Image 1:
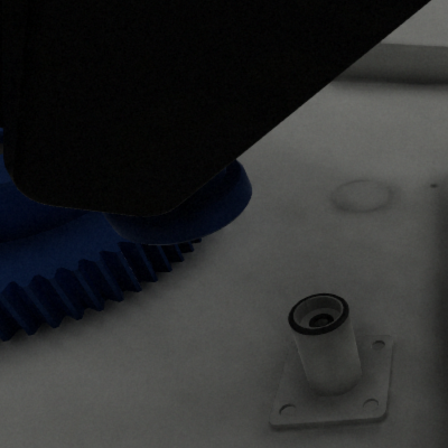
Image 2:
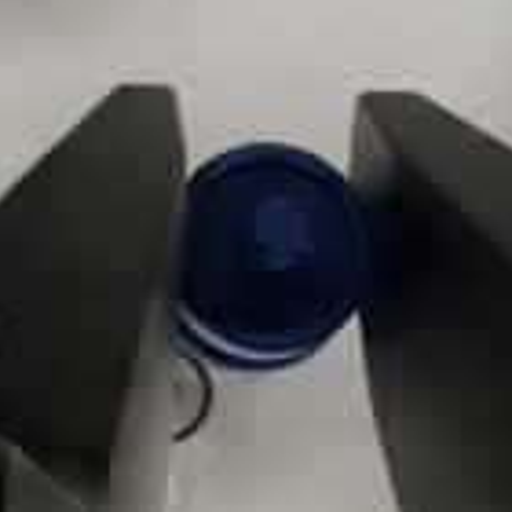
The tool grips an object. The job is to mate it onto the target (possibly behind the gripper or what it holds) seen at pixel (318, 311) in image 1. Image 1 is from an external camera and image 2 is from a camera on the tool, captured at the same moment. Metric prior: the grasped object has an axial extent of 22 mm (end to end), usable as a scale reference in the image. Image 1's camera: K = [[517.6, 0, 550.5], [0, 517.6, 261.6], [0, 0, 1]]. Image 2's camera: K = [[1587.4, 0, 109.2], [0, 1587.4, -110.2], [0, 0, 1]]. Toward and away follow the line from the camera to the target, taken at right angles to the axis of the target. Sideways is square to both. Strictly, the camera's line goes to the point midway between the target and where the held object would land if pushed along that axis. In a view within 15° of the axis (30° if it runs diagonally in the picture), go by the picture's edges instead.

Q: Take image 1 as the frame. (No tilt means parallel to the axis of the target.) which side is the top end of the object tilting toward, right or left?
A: left
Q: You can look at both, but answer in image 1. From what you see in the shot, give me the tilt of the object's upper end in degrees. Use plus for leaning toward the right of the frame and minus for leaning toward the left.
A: -5°
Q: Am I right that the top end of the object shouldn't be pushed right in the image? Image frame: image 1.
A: No
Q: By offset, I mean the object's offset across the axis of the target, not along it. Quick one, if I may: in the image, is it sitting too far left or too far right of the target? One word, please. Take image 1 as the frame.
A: left
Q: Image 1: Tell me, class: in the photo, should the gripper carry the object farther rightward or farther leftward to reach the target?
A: It should carry it farther rightward.
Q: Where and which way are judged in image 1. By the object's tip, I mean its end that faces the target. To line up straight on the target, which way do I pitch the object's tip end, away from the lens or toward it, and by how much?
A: Toward the lens, 2°
